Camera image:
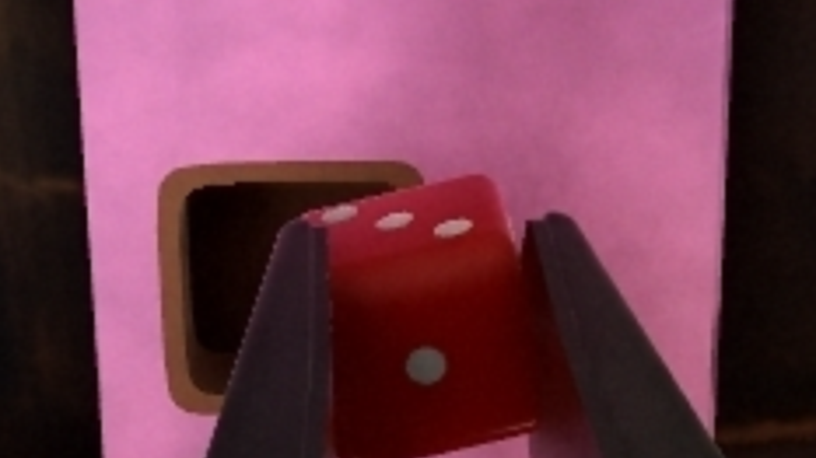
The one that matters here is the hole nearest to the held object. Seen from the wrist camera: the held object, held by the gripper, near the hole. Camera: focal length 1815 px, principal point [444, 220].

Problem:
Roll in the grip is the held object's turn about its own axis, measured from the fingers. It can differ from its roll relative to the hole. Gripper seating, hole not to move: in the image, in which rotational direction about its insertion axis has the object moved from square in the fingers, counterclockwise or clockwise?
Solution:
Counterclockwise
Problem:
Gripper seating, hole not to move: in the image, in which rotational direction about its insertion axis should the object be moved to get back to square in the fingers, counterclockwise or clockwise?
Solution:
Clockwise
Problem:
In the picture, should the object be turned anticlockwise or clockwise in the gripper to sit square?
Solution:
clockwise
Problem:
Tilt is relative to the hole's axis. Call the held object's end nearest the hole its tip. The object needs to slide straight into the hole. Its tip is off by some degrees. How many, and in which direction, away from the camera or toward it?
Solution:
3 degrees, toward the camera.
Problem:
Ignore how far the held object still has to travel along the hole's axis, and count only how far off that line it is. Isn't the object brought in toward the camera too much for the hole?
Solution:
Yes
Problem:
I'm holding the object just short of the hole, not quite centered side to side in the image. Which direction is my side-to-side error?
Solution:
Rightward.
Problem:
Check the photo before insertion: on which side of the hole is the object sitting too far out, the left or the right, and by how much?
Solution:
The right, 8.8 mm
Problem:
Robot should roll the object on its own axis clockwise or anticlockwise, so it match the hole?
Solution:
clockwise
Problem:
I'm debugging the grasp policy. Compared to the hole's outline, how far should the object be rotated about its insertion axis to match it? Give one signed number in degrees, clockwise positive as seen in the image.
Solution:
13°
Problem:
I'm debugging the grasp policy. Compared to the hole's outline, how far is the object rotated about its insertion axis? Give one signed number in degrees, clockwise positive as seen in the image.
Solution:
-13°
